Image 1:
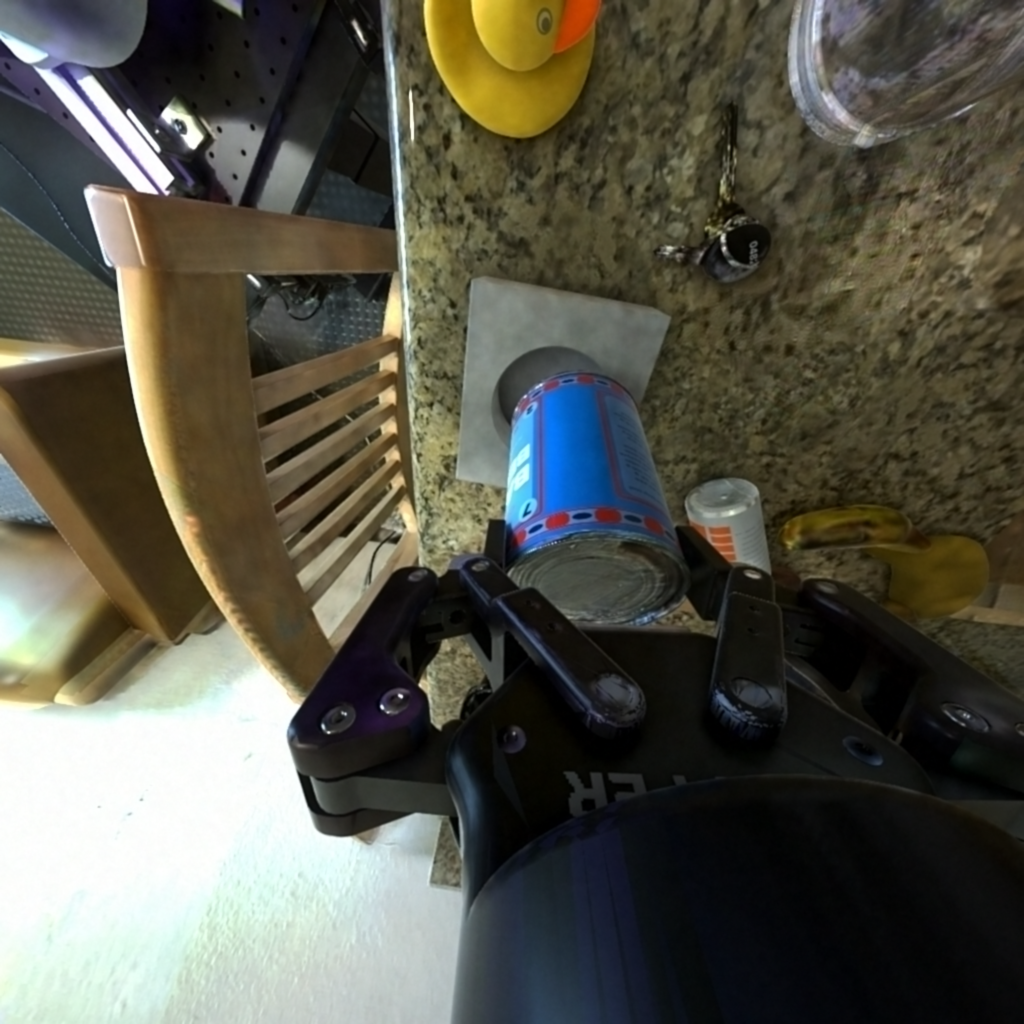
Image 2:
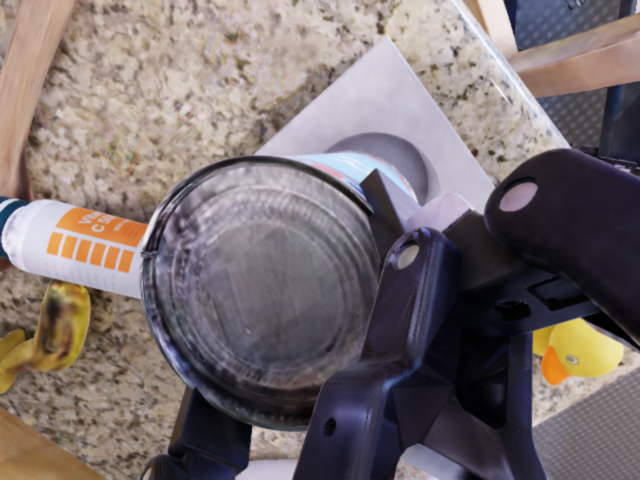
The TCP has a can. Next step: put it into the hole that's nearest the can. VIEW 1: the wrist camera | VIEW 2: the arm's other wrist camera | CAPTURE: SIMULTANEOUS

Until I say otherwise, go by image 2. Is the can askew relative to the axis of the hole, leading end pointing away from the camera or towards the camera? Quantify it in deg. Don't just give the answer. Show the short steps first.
Leading end at (347, 223)
50 mm back along its center line: (323, 246)
If it were straight, that would be at (348, 262)
The difference has a component of 17.3 px towards the camera
At about 2.28 px/mm, that's 17.3 / 2.28 = 7.6 mm
Its back end leans asin(7.6 / 50) = 9° that way, so its leading end points away from the camera
Answer: away, 9°

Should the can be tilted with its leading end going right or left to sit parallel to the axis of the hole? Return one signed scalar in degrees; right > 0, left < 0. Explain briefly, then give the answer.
Leading end at (347, 223)
50 mm back along its center line: (323, 246)
If it were straight, that would be at (348, 262)
The difference has a component of 22.9 px left
At about 2.46 px/mm, that's 22.9 / 2.46 = 9.3 mm
Its back end leans asin(9.3 / 50) = 11° that way, so its leading end points right
Answer: -11

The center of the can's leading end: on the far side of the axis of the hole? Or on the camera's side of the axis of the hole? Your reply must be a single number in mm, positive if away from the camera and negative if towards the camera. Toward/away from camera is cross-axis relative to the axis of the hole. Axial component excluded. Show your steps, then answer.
Image 2: leading end at (347, 223), hole at (370, 203)
Image 1: leading end at (573, 429), hole at (551, 411)
Let g be the gap along the axis, d the offset away from image 2's camera, and s the offset to the right in image 2
s ≈ -13.7 mm
In image 2 it looks 7.3 mm out along the axis: 0.27 g + 0.96 d + 0.11 s = 7.3
In image 1 it looks 10.2 mm out along the axis: 0.33 g - 0.71 d - 0.63 s = 10.2
Solving: g = 15.3 mm, d = 4.9 mm
Answer: 4.9
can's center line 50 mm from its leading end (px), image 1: (580, 487)
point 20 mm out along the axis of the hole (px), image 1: (551, 423)
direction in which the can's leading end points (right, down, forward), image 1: [0.05, -0.74, 0.67]
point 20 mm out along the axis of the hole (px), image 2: (373, 213)
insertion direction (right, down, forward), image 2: [0.06, -0.35, 0.93]
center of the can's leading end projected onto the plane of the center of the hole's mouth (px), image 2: (347, 215)
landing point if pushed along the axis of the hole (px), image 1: (572, 420)

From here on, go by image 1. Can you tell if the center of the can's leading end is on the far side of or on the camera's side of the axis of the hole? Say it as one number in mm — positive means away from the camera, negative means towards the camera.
6.5

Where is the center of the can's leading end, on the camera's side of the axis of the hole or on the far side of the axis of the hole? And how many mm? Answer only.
far side, 6.5 mm
